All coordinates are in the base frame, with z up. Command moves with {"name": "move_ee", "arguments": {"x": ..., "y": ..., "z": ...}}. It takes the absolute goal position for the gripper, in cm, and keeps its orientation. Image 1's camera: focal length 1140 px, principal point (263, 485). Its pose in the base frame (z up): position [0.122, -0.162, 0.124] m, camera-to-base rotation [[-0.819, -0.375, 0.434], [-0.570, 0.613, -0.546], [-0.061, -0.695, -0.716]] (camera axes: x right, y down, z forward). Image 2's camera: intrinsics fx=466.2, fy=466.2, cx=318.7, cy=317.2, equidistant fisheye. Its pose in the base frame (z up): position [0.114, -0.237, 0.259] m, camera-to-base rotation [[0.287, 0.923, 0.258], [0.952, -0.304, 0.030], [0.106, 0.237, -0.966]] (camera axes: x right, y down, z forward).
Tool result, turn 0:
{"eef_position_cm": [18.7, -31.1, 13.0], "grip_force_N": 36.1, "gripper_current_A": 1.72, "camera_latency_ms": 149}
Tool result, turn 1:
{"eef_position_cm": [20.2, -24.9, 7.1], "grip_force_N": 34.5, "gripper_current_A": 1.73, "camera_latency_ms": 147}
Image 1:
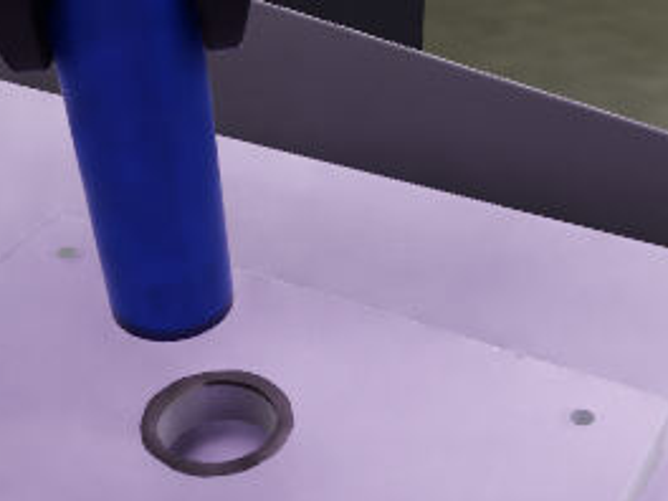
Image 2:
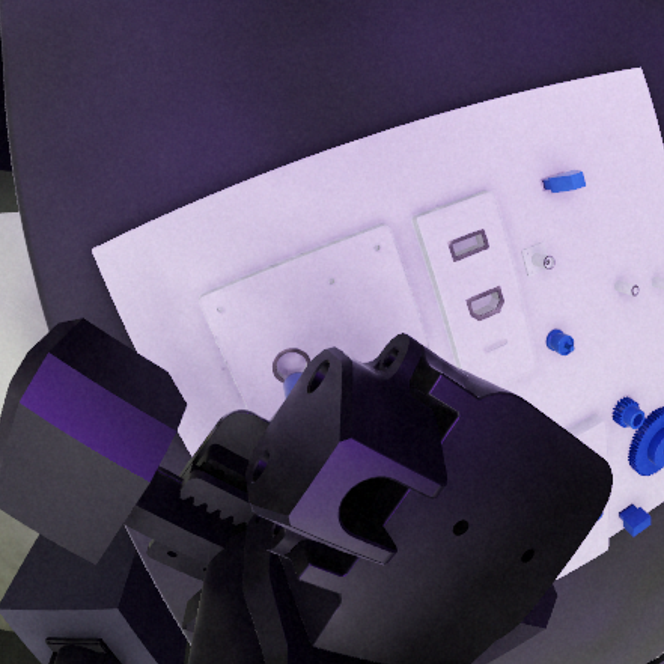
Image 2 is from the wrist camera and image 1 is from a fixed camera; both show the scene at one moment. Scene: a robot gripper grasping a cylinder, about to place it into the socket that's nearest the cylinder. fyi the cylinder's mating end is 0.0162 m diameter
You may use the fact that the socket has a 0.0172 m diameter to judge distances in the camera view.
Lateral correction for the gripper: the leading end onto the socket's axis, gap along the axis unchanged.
{"name": "move_ee", "arguments": {"x": 19.8, "y": -25.0, "z": 7.1}}
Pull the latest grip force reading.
34.5 N
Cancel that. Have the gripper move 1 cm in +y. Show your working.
Now at [20.2, -24.9, 7.1]
Move by [0.0, 1.0, 0.0]
x: 20.2 + 0.0 = 20.2
y: -24.9 + 1.0 = -23.9
z: 7.1 + 0.0 = 7.1
So: {"name": "move_ee", "arguments": {"x": 20.2, "y": -23.9, "z": 7.1}}
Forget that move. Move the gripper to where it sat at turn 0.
{"name": "move_ee", "arguments": {"x": 18.7, "y": -31.1, "z": 13.0}}
